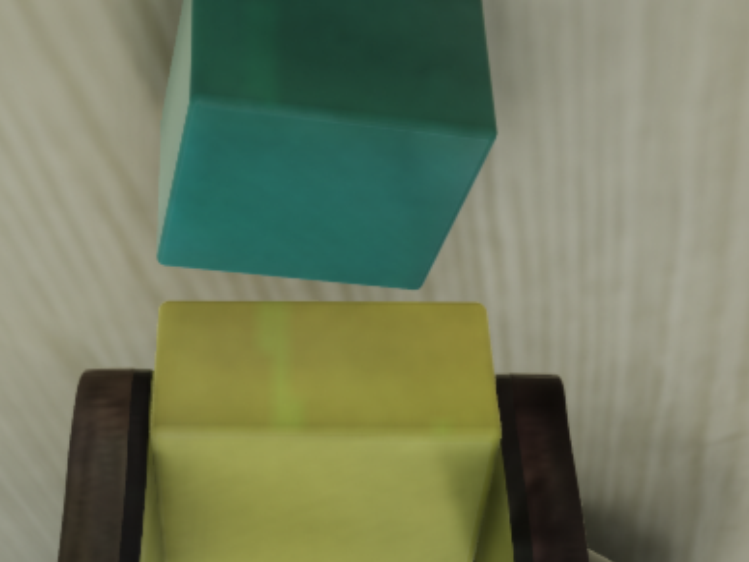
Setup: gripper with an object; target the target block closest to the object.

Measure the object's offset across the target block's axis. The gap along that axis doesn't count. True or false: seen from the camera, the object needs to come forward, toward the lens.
False
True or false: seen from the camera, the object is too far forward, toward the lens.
True
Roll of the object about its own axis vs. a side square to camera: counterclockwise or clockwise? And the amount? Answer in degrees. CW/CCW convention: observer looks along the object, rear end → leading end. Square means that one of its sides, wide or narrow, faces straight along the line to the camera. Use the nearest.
3 degrees clockwise
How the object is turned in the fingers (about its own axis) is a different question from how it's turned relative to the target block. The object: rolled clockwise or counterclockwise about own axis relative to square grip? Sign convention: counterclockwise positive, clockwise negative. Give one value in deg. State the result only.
-1
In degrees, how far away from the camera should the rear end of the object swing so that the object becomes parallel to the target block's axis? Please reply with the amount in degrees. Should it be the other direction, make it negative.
+8
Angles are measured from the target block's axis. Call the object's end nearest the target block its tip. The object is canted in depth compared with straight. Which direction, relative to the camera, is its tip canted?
Away from the camera
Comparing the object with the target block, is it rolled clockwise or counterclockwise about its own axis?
counterclockwise
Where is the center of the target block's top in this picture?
(317, 206)
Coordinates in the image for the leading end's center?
(318, 384)
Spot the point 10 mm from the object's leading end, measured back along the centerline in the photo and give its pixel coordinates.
(320, 461)
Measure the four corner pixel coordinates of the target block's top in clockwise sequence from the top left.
(189, 99), (502, 135), (422, 295), (154, 269)
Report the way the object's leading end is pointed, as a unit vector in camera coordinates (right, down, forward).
[0.01, -0.79, 0.62]
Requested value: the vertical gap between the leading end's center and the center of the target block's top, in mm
26.3
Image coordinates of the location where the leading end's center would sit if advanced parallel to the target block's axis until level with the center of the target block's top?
(311, 185)
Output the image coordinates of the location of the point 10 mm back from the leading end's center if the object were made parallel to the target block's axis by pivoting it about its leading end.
(320, 468)
